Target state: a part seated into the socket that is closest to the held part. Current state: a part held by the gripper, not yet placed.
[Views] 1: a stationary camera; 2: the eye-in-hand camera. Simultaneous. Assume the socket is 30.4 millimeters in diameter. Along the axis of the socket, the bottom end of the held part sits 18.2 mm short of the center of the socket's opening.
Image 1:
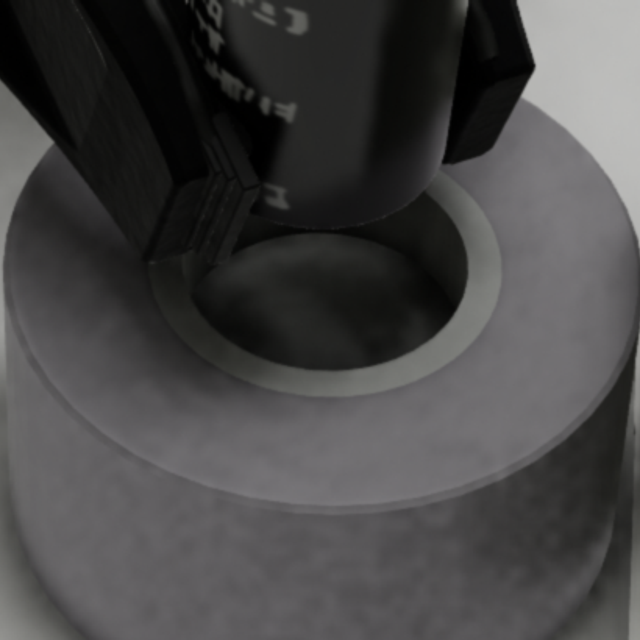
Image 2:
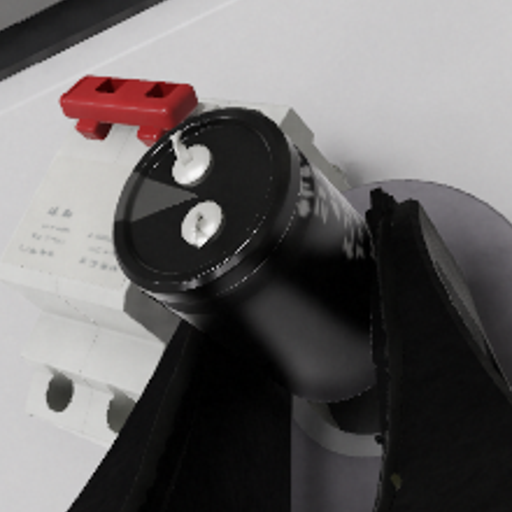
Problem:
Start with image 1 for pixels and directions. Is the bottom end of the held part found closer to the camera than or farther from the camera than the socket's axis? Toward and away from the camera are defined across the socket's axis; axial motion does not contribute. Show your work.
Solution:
Image 1: leading end at [311, 135], socket at [325, 263]
Image 2: leading end at [340, 319], socket at [372, 346]
Let g be the gap along the axis, d the offset away from image 1's camera, and s the offset to the right in image 1
s ≈ -2.1 mm
In image 1 it looks 13.1 mm out along the axis: 0.68 g + 0.74 d = 13.1
In image 2 it looks 6.8 mm out along the axis: 0.49 g - 0.38 d + 0.79 s = 6.8
Solving: g = 18.1 mm, d = 1.1 mm
So: Farther
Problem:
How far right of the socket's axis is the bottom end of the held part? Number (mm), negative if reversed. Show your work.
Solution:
Leading end at [311, 135], socket at [325, 263]
Gap along the axis ≈ 18.2 mm
Pushed straight in, it lands at [305, 254]
Its miss has a component of 20.1 px left
Scale that way ≈ 9.4 px/mm
Offset = 20.1 / 9.4 = 2.1 mm
So: -2.1
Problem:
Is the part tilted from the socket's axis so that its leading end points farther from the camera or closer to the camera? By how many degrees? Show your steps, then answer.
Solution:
Leading end at [311, 135]
10 mm back along its center line: [319, 68]
If it were straight, that would be at [314, 66]
The difference has a component of 1.9 px closer to the camera
At about 6.97 px/mm, that's 1.9 / 6.97 = 0.3 mm
Its rear end leans asin(0.3 / 10) = 2° that way, so its leading end points farther from the camera
So: 2° farther
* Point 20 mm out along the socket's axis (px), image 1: [332, 131]
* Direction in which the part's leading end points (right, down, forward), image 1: [-0.13, 0.61, 0.78]
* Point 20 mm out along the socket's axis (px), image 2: [326, 306]
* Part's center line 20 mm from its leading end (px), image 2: [282, 268]
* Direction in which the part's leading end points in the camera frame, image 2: [0.43, 0.59, 0.68]
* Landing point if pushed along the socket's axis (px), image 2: [381, 354]
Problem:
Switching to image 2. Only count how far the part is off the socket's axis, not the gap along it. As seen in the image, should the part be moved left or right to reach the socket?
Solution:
Left
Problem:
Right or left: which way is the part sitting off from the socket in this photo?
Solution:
right
